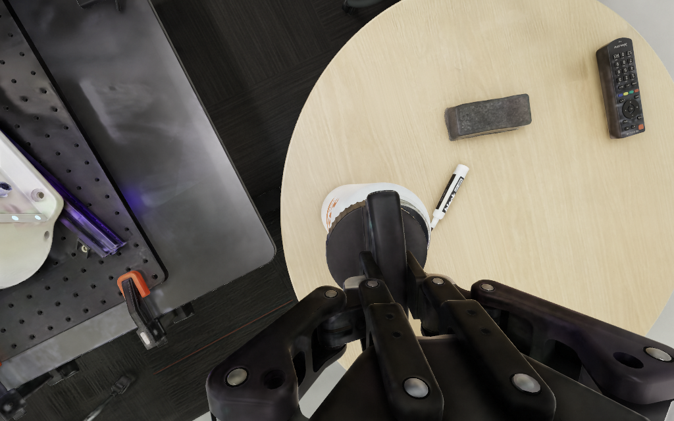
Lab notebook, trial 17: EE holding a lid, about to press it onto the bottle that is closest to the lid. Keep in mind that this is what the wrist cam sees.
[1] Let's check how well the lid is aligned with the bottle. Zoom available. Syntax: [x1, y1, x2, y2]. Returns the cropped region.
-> [280, 120, 500, 340]
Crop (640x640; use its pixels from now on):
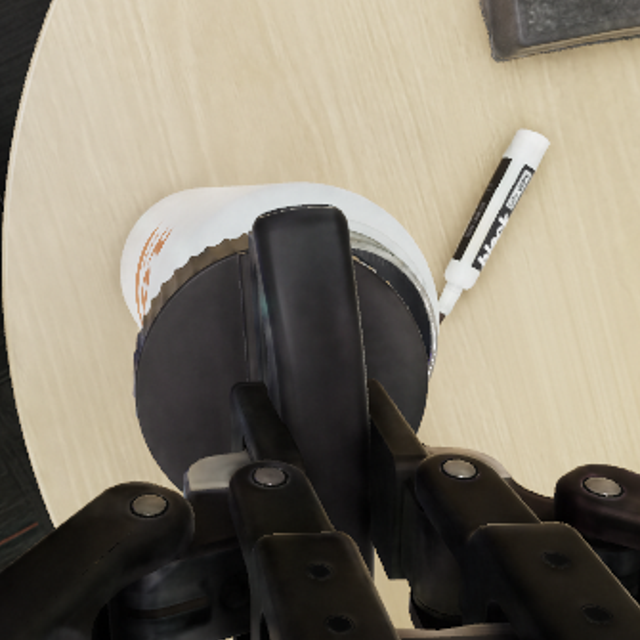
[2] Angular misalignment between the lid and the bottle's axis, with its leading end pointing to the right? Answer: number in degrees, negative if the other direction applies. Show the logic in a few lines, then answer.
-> Leading end at (267, 361)
50 mm back along its center line: (309, 438)
If it were straight, that would be at (330, 413)
The difference has a component of 19.6 px to the left
At about 5.02 px/mm, that's 19.6 / 5.02 = 3.9 mm
Its tail end leans asin(3.9 / 50) = 4° that way, so its leading end points to the right
So: 4
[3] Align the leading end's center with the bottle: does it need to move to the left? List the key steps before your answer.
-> Leading end at (267, 361), bottle at (339, 345)
Gap along the axis ≈ 15.9 mm
Pushed straight on, it lands at (253, 350)
Its miss has a component of 86.1 px to the left
Scale that way ≈ 3.56 px/mm
Offset = 86.1 / 3.56 = 24.2 mm
So: no
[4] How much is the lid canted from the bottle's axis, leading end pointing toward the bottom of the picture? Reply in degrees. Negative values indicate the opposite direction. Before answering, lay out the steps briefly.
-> Leading end at (267, 361)
50 mm back along its center line: (309, 438)
If it were straight, that would be at (330, 413)
The difference has a component of 25.3 px toward the bottom of the picture
At about 5.07 px/mm, that's 25.3 / 5.07 = 5.0 mm
Its tail end leans asin(5.0 / 50) = 6° that way, so its leading end points toward the top of the picture
So: -6
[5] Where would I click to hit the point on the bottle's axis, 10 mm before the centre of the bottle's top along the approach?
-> (351, 351)
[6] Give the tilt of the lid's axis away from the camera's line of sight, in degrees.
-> 20
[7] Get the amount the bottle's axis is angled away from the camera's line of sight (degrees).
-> 21
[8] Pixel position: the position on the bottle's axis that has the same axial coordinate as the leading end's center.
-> (359, 356)
